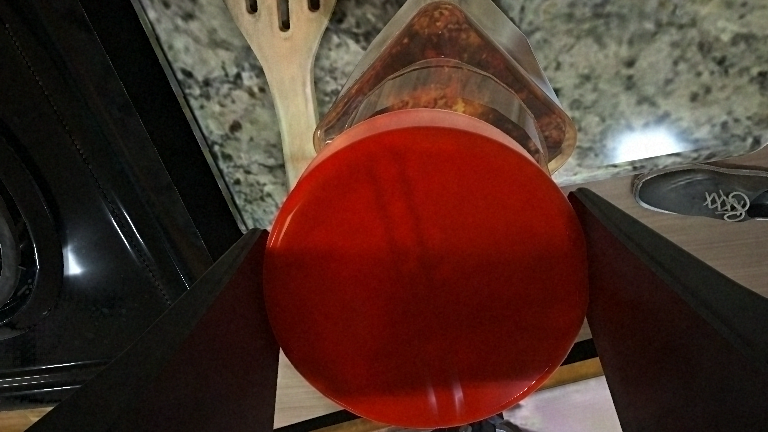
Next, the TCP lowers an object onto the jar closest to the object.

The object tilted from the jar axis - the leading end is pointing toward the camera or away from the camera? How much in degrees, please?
Away, 14°

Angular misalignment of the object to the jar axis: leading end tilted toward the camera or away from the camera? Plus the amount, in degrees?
Away, 14°

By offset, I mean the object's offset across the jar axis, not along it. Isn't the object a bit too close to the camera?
No

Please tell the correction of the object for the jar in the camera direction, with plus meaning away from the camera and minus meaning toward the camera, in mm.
-2.7 mm

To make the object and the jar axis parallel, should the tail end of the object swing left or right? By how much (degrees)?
Left, 5°

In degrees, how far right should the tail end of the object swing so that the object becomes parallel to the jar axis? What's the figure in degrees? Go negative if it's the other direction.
-5
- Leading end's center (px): (420, 248)
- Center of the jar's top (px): (436, 206)
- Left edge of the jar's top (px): (324, 194)
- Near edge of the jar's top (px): (449, 95)
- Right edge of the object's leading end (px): (558, 259)
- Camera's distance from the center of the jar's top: 11.7 cm
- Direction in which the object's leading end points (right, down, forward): [0.03, -0.30, 0.95]
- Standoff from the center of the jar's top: 13.2 mm
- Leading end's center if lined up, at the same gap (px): (433, 238)
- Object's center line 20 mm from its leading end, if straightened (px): (412, 313)
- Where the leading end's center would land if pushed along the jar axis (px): (424, 215)
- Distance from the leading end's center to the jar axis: 3.6 mm
